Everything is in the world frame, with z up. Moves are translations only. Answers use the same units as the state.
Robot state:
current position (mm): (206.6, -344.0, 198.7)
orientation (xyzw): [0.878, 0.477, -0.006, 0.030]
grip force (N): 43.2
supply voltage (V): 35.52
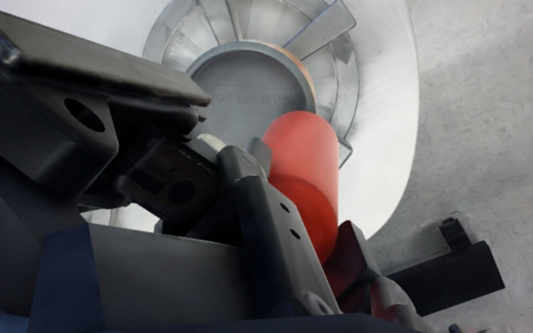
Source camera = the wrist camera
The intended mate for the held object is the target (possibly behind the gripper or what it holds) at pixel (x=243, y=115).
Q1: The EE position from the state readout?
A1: (206.6, -344.0, 198.7)
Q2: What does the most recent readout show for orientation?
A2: [0.878, 0.477, -0.006, 0.030]
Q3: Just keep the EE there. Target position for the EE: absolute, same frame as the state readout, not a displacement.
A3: (206.6, -344.0, 198.7)
